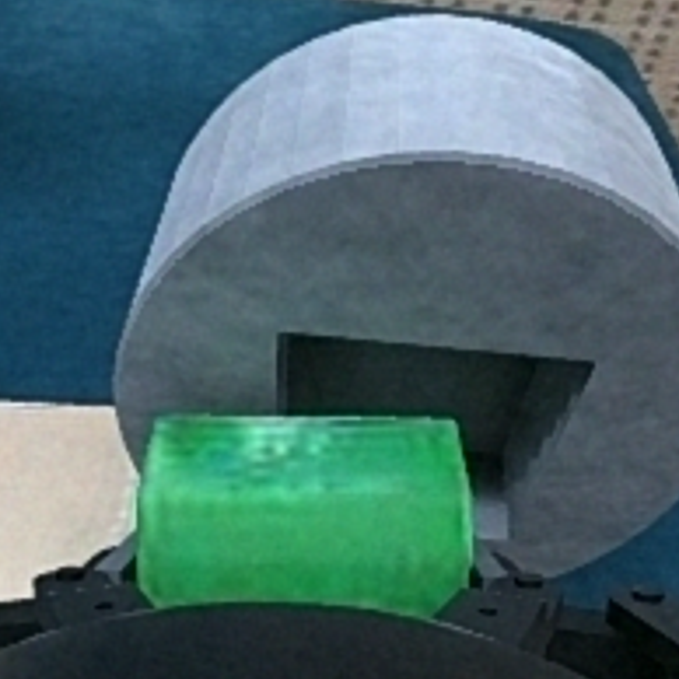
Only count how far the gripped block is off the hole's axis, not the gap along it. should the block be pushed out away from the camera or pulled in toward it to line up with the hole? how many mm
pulled in toward the camera, 13.6 mm
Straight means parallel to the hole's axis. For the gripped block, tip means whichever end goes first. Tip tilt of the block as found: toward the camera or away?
As found, the tip is tilted 9° away from the camera.
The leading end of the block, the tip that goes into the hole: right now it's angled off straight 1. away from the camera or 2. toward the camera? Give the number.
1
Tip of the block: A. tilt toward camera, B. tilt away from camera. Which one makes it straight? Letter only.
A
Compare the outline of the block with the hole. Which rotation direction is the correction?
Clockwise
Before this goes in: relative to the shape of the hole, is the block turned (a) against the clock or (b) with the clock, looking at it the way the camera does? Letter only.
a
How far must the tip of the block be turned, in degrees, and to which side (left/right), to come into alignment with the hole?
4 degrees, right
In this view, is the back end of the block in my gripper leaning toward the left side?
No
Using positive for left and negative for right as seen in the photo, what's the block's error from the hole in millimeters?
+24.1 mm
